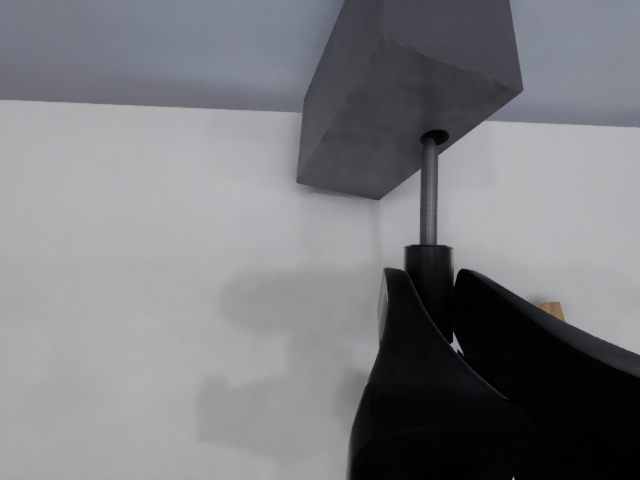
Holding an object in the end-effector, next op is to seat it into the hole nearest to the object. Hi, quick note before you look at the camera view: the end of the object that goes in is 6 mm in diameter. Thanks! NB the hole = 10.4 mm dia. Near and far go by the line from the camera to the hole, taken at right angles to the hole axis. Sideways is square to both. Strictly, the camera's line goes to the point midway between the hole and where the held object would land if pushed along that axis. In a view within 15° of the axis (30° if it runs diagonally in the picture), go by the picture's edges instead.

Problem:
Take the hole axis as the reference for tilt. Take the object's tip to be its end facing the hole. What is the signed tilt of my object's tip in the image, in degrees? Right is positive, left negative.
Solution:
3°
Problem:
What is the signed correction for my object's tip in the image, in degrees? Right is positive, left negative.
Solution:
-3°
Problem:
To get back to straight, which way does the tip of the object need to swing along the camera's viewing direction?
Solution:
Away from the camera
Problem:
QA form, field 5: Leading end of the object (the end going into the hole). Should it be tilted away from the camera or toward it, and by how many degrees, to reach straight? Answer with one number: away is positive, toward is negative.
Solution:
13°
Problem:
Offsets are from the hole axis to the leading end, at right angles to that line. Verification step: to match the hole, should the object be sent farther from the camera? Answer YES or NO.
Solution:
YES
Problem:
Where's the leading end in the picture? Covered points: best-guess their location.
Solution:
[429, 137]
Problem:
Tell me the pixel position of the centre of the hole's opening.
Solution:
[434, 138]
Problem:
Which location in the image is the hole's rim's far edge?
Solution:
[434, 146]
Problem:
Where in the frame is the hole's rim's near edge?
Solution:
[434, 129]
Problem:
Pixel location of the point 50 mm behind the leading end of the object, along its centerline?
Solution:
[427, 273]
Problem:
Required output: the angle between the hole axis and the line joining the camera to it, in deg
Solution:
56°
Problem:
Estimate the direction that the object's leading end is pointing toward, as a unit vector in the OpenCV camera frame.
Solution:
[0.04, -1.00, 0.07]
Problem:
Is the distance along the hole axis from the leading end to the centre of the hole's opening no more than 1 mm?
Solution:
yes
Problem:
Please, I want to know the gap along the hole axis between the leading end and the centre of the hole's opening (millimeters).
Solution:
1 mm
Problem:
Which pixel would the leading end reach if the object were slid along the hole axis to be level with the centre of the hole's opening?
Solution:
[429, 135]
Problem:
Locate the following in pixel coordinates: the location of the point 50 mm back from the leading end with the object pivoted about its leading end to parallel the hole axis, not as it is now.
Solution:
[436, 270]
